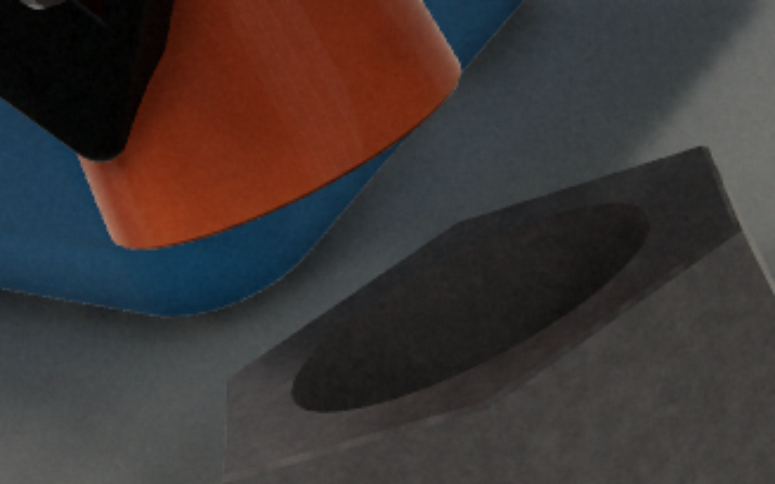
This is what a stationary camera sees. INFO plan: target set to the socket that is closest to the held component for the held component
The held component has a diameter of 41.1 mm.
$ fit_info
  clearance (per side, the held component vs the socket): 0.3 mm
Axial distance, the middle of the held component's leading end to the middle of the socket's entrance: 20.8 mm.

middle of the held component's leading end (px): (286, 152)
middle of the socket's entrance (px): (469, 305)
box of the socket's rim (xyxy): [291, 203, 649, 412]
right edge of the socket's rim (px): (647, 212)
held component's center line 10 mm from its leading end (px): (244, 69)
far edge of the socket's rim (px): (443, 260)
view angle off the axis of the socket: 74.3°
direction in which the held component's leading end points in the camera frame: [0.43, 0.84, 0.32]
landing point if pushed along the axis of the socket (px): (375, 320)
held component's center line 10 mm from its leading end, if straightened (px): (242, 70)
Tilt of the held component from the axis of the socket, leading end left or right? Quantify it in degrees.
1.1° left
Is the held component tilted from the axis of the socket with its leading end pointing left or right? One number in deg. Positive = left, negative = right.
1.1
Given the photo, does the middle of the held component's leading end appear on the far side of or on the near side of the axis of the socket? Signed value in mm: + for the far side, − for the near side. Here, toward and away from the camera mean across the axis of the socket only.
12
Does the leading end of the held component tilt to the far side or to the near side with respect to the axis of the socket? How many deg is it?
1.5° to the far side
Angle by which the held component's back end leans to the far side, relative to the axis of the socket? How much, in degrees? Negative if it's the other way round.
-1.5
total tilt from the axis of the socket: 1.9°
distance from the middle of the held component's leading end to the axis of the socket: 15 mm
